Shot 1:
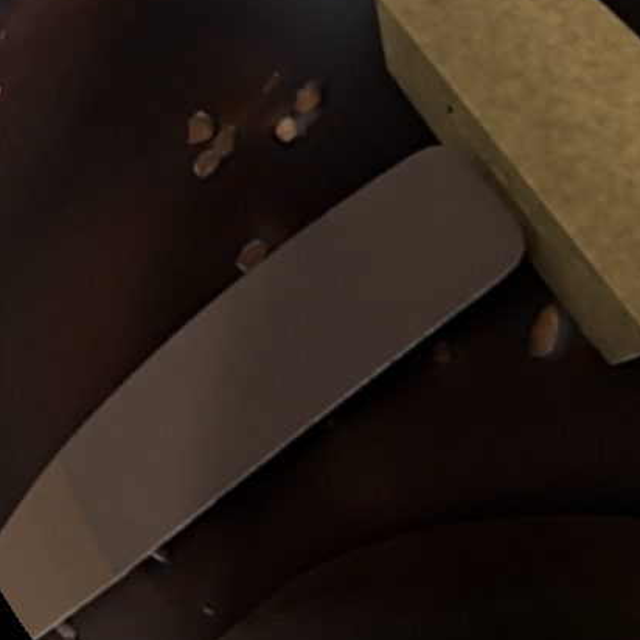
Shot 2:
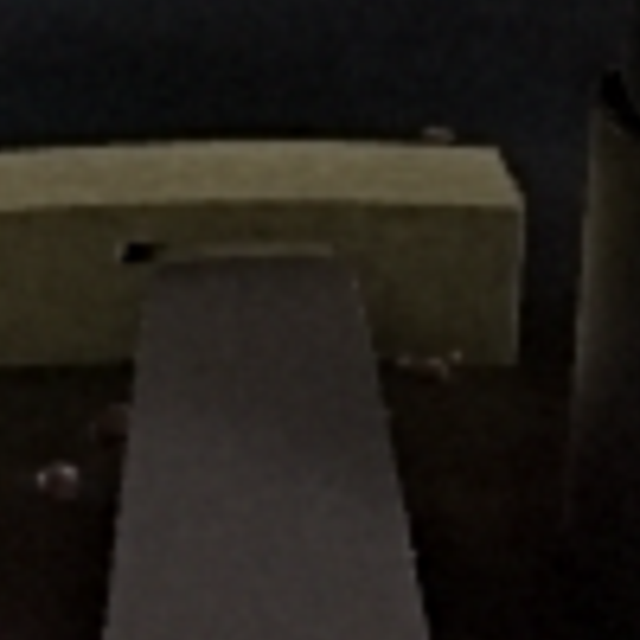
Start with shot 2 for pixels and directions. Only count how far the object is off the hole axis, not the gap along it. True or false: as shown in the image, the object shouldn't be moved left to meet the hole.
False

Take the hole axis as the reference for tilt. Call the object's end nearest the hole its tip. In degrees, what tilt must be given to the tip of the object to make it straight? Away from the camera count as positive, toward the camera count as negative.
+4°

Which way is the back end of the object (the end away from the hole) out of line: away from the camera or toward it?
Away from the camera

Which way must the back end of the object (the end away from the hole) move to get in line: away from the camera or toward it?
Toward it

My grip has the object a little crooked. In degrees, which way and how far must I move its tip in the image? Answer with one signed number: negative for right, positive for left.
-2°
